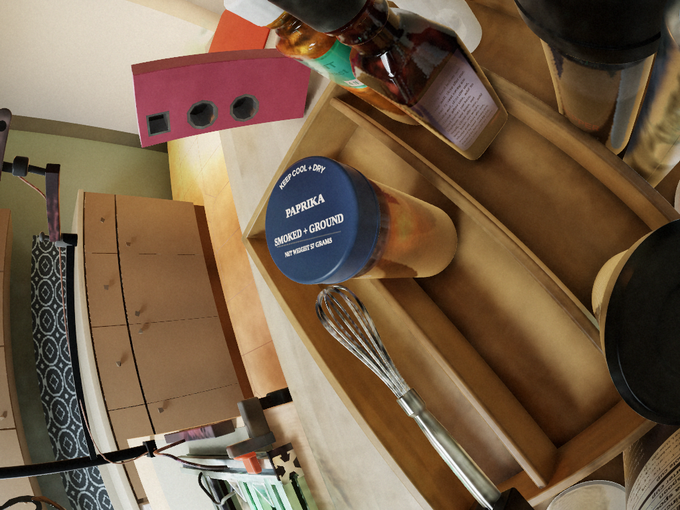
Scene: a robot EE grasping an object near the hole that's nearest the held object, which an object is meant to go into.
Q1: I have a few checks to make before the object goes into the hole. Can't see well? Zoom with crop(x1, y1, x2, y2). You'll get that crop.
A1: crop(180, 50, 600, 470)
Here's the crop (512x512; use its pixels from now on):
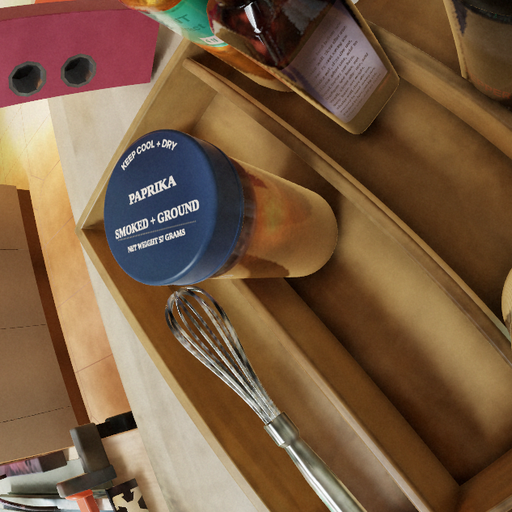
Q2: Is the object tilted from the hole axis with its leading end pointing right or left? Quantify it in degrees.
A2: left, 2°
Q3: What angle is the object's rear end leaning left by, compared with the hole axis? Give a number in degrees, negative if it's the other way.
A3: -2
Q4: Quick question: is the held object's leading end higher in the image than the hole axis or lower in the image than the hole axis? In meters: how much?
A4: higher, 0.002 m
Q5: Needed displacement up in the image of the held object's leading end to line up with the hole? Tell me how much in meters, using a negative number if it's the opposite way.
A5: -0.002
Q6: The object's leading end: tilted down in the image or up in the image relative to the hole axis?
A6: up
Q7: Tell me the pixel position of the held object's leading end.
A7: (176, 292)
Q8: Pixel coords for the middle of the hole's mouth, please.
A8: (27, 79)
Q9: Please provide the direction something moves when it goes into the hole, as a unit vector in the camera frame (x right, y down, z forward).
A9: [-0.55, -0.68, 0.49]
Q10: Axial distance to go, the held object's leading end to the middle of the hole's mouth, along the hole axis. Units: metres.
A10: 0.191 m
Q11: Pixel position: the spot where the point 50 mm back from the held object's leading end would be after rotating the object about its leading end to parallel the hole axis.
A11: (262, 407)
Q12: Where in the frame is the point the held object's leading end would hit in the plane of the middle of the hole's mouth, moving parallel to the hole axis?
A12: (27, 76)
